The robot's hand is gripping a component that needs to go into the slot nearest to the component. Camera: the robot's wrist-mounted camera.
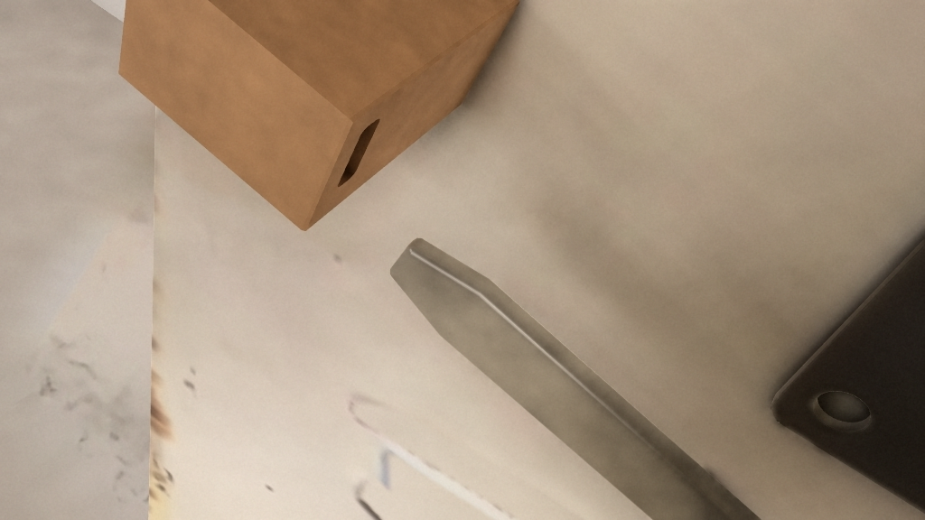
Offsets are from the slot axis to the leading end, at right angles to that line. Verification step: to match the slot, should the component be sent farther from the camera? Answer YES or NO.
YES

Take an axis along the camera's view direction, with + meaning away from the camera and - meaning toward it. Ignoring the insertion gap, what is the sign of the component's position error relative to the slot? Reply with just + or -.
-

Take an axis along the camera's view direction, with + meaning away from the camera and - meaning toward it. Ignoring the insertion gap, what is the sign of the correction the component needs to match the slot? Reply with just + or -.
+

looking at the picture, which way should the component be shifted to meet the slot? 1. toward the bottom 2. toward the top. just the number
2

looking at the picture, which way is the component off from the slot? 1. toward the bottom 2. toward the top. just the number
1

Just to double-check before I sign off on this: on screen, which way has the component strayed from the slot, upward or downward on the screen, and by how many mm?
Downward, 6.3 mm

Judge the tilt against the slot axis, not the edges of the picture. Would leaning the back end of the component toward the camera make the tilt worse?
No

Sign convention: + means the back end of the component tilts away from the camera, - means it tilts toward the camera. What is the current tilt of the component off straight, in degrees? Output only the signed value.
+4

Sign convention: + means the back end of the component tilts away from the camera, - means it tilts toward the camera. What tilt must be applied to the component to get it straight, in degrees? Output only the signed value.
-4
